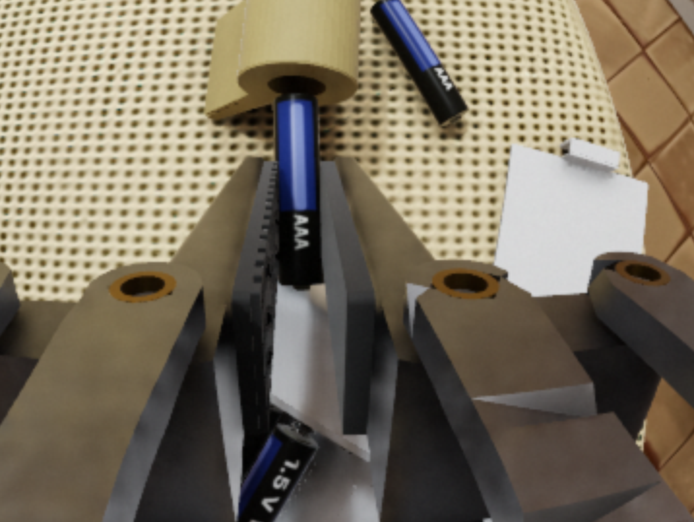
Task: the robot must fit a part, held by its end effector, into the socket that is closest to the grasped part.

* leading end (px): (295, 99)
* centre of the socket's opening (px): (296, 86)
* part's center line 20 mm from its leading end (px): (297, 182)
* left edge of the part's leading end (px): (272, 99)
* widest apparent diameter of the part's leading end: 45 px
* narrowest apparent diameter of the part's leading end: 16 px
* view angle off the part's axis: 69 degrees
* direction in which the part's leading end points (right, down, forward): [-0.04, -0.99, 0.13]
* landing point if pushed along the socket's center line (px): (296, 83)
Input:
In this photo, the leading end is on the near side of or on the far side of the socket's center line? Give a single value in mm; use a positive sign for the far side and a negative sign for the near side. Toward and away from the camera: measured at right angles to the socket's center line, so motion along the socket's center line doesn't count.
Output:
-2.4
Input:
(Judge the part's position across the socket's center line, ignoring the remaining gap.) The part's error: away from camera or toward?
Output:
Toward the camera.
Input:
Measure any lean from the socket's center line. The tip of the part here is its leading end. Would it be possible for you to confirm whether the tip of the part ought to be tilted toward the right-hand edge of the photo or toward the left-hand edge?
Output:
It ought to be tilted toward the right-hand edge.
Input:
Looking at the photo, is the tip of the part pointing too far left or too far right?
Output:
It's pointing too far left.
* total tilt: 6 degrees
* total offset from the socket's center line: 2.4 mm
